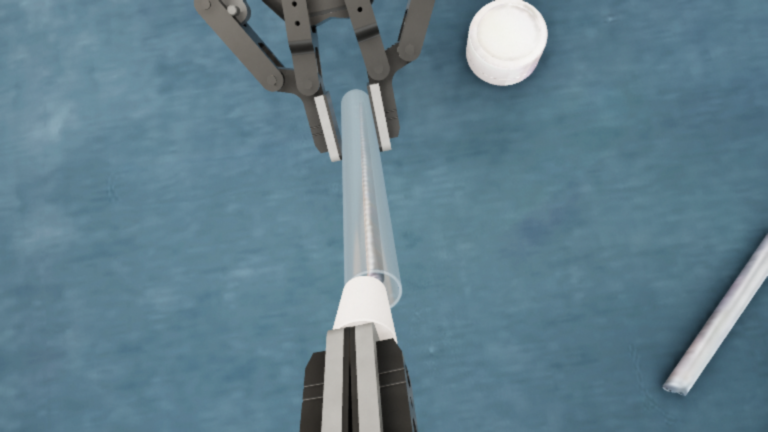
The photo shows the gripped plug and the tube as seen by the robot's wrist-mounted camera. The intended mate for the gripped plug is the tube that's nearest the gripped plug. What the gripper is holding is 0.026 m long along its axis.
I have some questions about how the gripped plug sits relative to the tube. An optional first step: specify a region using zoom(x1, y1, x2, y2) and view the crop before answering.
zoom(310, 220, 440, 350)
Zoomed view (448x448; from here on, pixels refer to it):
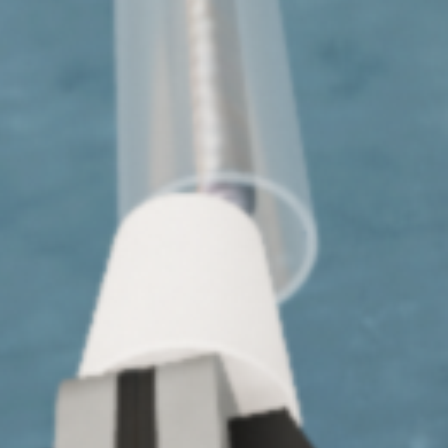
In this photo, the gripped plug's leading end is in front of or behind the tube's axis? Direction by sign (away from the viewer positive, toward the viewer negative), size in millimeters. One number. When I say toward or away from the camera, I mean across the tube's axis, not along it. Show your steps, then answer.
Leading end at (188, 247), tube at (219, 252)
Gap along the axis ≈ 4.1 mm
Pushed straight in, it lands at (186, 221)
Its miss has a component of 33.9 px toward the viewer
Scale that way ≈ 7.26 px/mm
Offset = 33.9 / 7.26 = 4.7 mm
=> -4.7
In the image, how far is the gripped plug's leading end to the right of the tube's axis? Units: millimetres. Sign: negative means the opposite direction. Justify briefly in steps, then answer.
Leading end at (188, 247), tube at (219, 252)
Gap along the axis ≈ 4.1 mm
Pushed straight in, it lands at (186, 221)
Its miss has a component of 29.8 px to the left
Scale that way ≈ 9.55 px/mm
Offset = 29.8 / 9.55 = 3.1 mm
=> -3.1
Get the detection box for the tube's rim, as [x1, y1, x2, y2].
[132, 183, 304, 317]
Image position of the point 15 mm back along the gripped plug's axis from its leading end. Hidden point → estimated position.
(186, 349)
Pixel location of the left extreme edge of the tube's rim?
(130, 260)
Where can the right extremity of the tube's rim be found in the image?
(307, 244)
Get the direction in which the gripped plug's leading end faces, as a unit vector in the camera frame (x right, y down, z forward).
[-0.02, -0.51, 0.86]
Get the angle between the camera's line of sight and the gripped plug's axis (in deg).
39°
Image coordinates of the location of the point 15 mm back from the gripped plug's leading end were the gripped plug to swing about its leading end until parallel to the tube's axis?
(196, 353)
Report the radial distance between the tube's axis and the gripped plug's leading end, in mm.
5.6 mm
